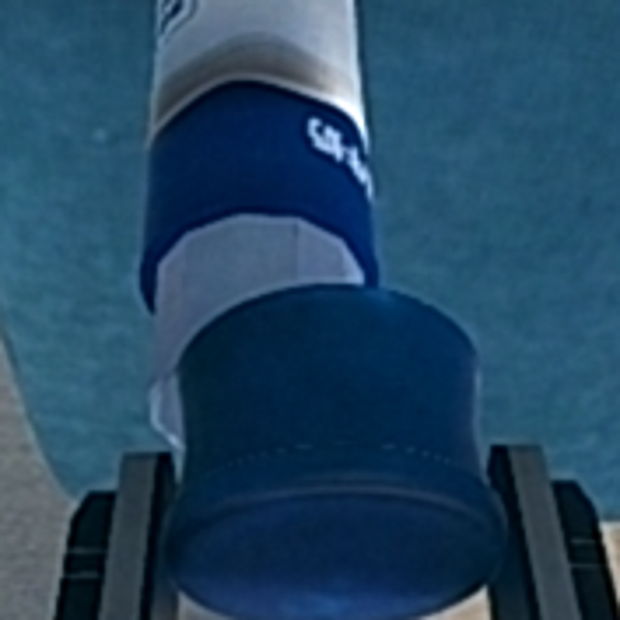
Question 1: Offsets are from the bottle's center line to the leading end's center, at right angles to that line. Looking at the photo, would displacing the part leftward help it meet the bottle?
Yes
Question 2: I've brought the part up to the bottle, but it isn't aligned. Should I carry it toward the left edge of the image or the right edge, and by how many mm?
The left edge, 11.2 mm
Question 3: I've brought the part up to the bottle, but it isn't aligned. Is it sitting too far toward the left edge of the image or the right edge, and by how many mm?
The right edge, 11.2 mm
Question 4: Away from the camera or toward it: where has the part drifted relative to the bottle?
Toward it
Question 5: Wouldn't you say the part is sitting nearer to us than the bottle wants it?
Yes
